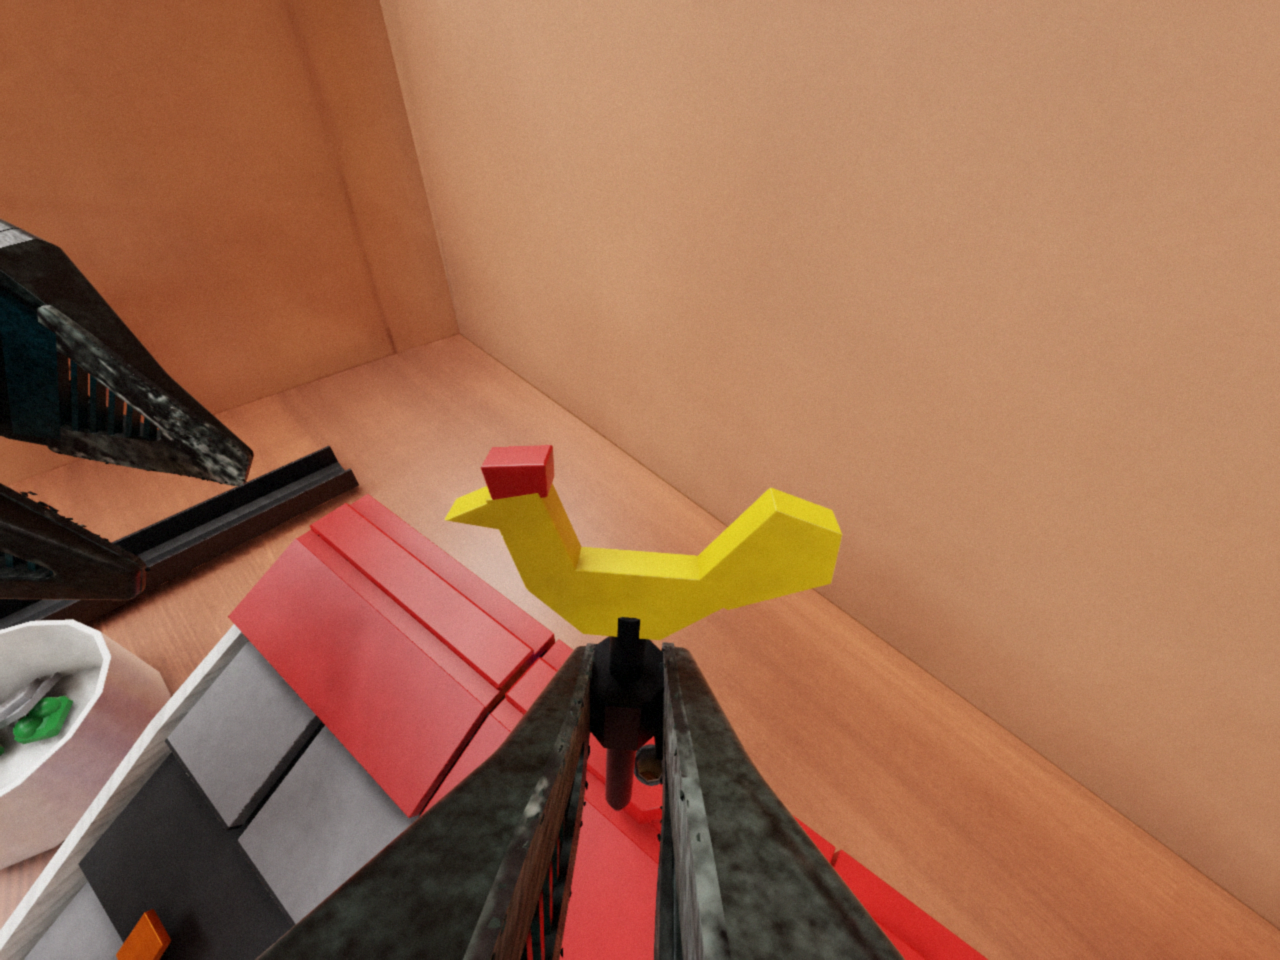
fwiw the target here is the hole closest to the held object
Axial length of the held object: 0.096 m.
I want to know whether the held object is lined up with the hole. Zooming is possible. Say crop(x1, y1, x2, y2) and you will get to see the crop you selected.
crop(440, 630, 770, 960)
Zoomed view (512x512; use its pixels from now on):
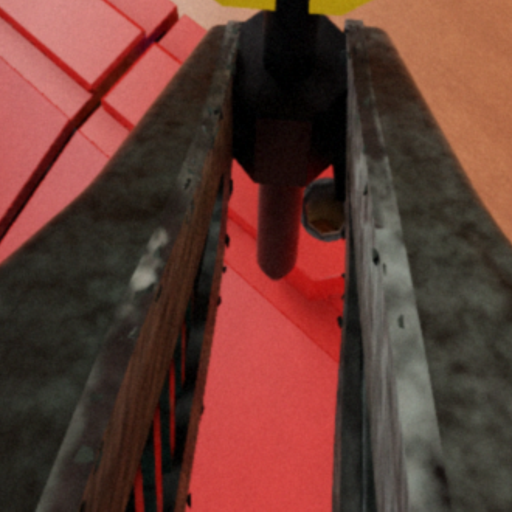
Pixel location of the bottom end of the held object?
(275, 272)
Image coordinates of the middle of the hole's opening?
(327, 208)
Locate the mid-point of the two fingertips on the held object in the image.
(288, 71)
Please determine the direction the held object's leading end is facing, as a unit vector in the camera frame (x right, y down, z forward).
[-0.05, 0.81, 0.58]
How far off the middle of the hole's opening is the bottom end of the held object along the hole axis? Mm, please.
26 mm
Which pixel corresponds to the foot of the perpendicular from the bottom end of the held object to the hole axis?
(337, 160)
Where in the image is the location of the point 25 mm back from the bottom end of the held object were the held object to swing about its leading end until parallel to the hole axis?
(278, 223)
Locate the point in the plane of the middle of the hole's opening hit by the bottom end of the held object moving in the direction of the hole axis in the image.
(273, 309)
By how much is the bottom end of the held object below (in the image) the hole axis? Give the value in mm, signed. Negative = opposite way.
+16
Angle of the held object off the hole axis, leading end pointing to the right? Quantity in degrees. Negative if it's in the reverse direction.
0
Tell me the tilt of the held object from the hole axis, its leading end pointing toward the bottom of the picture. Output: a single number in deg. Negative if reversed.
+9
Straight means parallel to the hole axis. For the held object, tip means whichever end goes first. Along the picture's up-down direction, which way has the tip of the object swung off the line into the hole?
Downward
